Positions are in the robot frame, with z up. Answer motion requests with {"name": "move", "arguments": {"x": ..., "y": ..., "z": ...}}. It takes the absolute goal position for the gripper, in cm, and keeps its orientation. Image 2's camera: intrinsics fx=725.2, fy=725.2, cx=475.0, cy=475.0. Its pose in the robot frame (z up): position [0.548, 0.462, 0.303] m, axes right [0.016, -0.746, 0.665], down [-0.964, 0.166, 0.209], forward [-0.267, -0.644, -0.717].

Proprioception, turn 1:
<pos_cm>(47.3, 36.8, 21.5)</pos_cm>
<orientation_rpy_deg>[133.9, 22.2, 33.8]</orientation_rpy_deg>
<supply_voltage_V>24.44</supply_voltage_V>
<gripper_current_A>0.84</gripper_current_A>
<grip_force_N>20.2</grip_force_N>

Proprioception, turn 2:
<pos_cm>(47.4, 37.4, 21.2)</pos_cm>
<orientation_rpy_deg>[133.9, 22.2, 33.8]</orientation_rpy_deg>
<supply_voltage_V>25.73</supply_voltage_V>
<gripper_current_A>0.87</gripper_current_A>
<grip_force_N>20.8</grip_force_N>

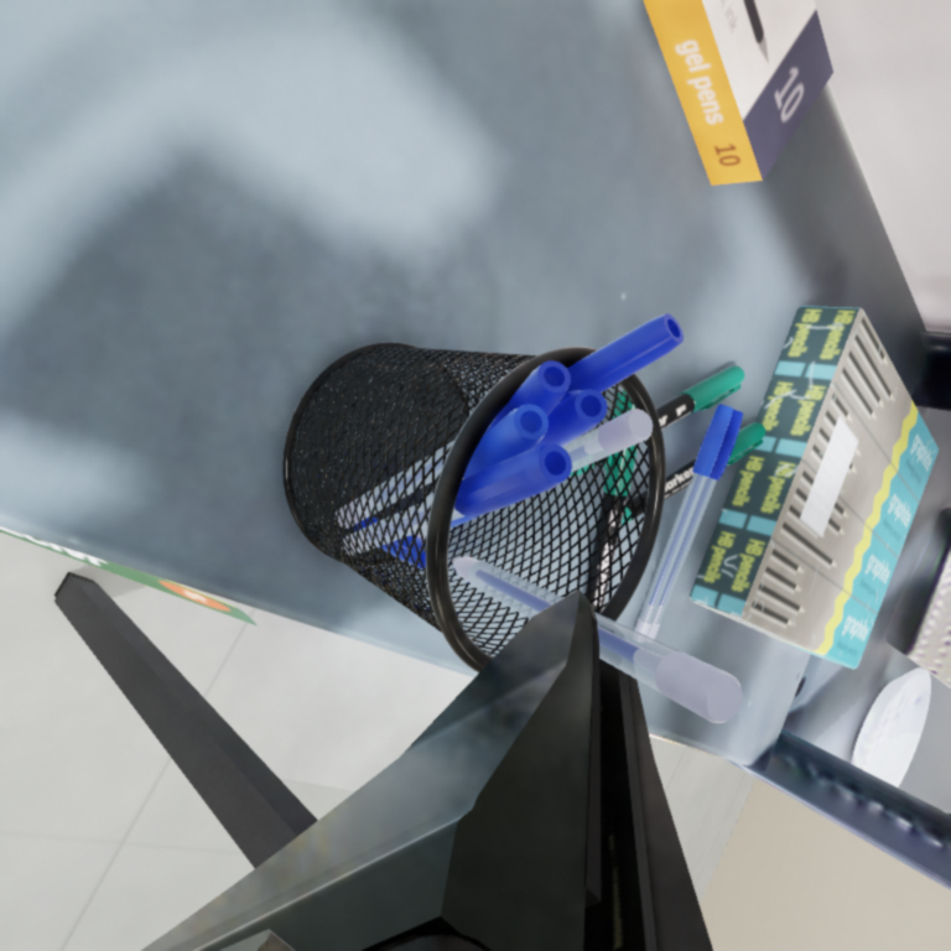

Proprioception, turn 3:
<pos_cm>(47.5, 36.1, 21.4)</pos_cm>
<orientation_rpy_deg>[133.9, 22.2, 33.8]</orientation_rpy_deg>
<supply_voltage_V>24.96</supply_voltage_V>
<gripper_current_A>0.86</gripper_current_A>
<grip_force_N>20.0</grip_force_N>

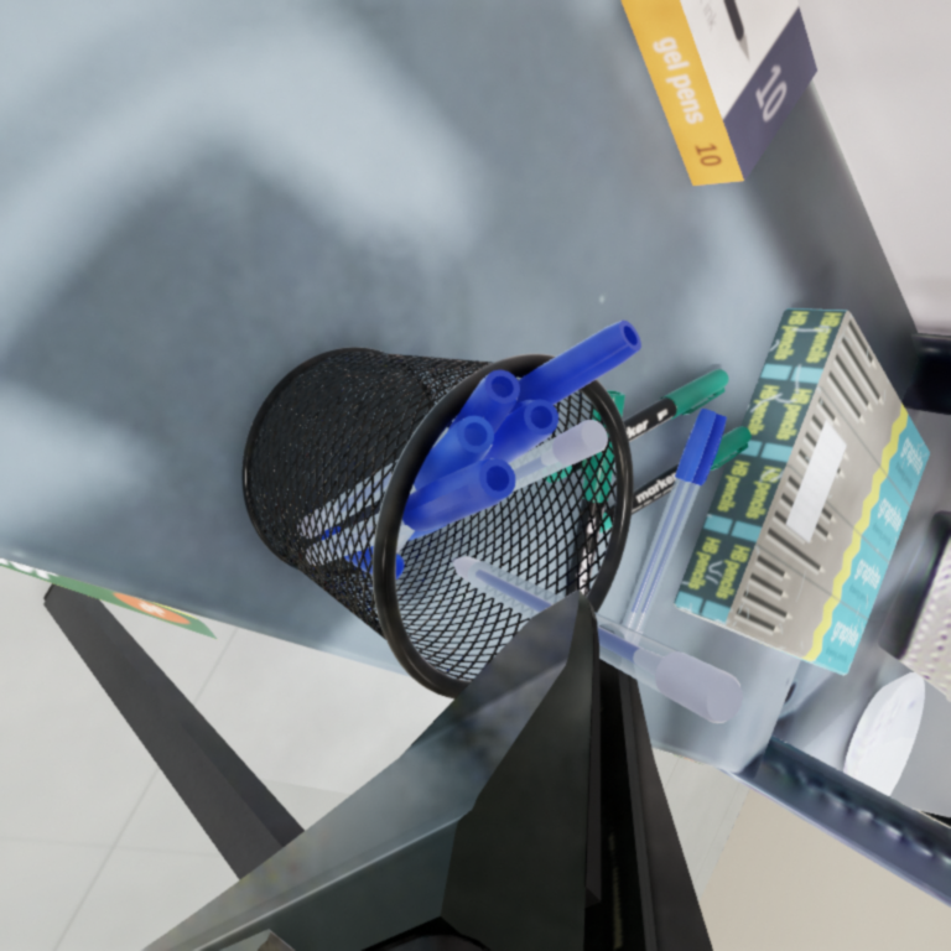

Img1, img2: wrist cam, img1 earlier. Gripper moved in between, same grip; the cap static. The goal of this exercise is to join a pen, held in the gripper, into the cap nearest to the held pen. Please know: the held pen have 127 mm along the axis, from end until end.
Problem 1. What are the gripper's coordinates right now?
(47.5, 36.1, 21.4)

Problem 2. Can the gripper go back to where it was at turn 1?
{"name": "move", "arguments": {"x": 47.3, "y": 36.8, "z": 21.5}}

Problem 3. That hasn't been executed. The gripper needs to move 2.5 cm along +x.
{"name": "move", "arguments": {"x": 50.0, "y": 36.1, "z": 21.4}}
